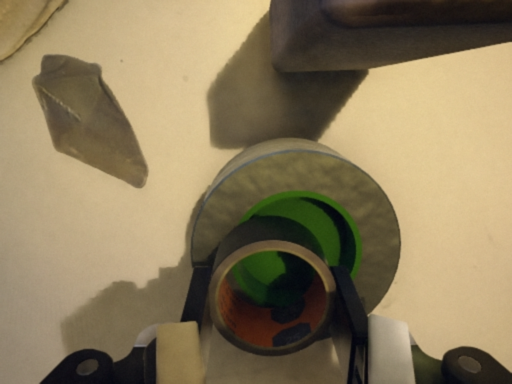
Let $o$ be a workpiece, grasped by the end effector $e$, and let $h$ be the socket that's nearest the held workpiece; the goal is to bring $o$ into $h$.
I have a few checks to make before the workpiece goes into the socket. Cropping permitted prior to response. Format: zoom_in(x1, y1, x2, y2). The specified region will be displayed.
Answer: zoom_in(110, 100, 390, 380)
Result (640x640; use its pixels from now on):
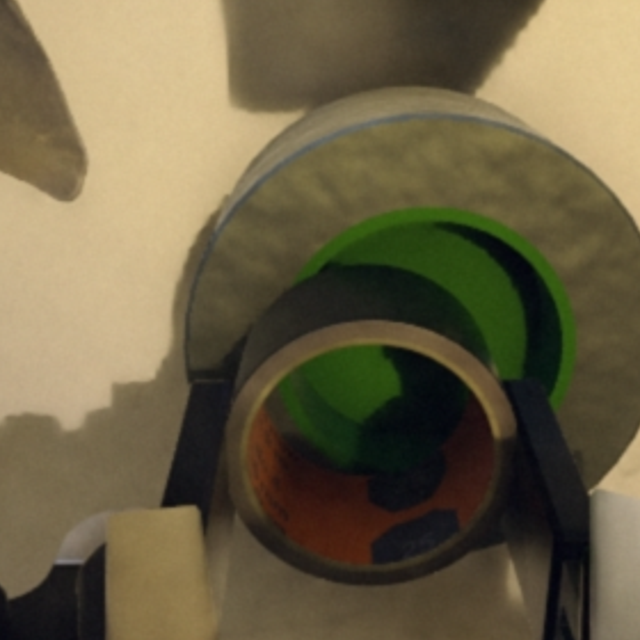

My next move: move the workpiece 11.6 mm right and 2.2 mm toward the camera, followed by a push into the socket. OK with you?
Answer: Yes. It's already straight, so go ahead.
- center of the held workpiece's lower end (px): [365, 383]
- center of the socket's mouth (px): [425, 353]
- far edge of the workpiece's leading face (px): [387, 492]
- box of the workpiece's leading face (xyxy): [240, 263, 491, 493]
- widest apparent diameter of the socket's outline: 276 px
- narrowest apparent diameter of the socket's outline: 252 px
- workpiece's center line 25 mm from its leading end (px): [371, 458]
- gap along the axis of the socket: 3.1 mm
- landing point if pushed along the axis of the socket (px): [365, 375]
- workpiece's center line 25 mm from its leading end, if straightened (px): [373, 457]
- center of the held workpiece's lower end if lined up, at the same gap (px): [427, 360]
